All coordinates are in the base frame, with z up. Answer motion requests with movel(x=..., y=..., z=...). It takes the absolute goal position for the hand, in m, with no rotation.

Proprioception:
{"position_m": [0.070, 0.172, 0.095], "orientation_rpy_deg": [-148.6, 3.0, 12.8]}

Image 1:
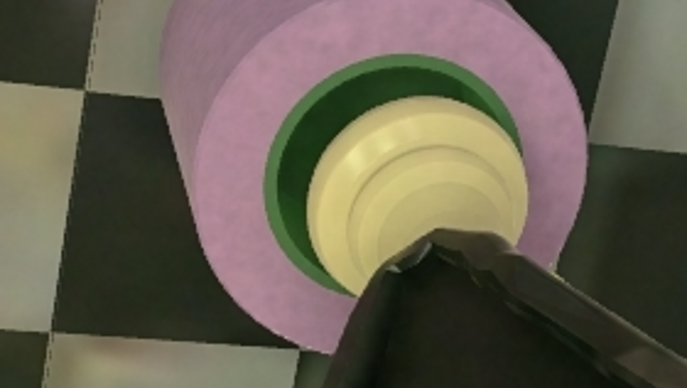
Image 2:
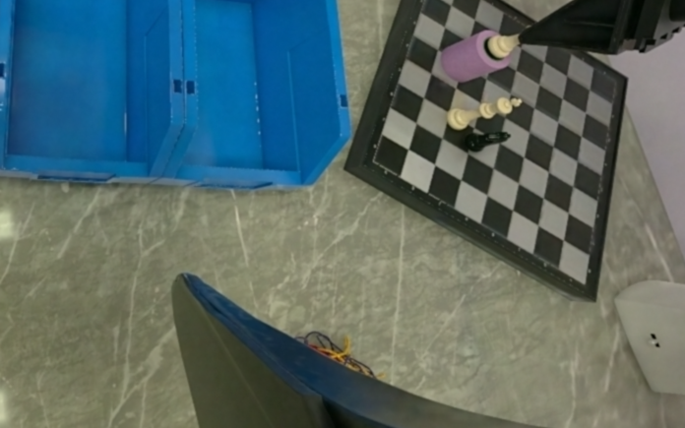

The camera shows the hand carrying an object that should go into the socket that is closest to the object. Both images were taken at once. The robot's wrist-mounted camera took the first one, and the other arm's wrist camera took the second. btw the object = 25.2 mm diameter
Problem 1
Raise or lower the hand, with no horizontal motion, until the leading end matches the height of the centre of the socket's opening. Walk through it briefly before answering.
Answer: Now at [0.070, 0.172, 0.095]
Move by [0.000, 0.000, -0.001]
x: 0.070 + 0.000 = 0.070
y: 0.172 + 0.000 = 0.172
z: 0.095 - 0.001 = 0.094
=> movel(x=0.070, y=0.172, z=0.094)
